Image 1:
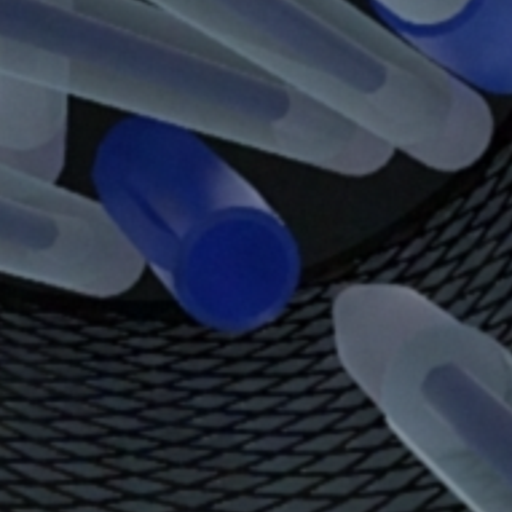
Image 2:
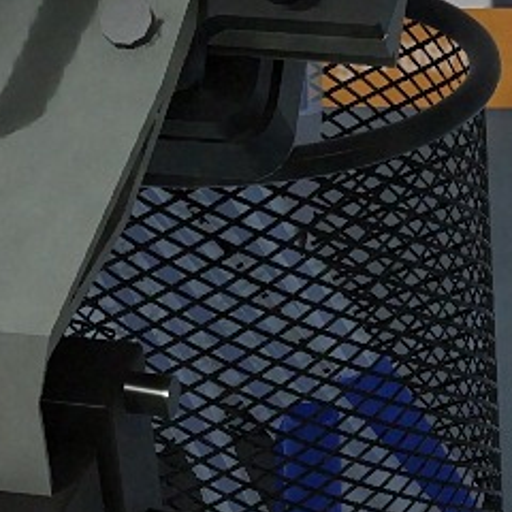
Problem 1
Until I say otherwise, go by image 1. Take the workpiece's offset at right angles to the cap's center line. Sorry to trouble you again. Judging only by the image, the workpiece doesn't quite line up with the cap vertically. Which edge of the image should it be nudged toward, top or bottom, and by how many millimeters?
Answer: Bottom, 5 mm
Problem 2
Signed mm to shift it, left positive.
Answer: 1 mm
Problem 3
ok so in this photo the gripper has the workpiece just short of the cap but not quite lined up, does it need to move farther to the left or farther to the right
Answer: farther to the left
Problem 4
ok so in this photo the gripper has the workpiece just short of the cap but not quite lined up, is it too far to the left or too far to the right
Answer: too far to the right
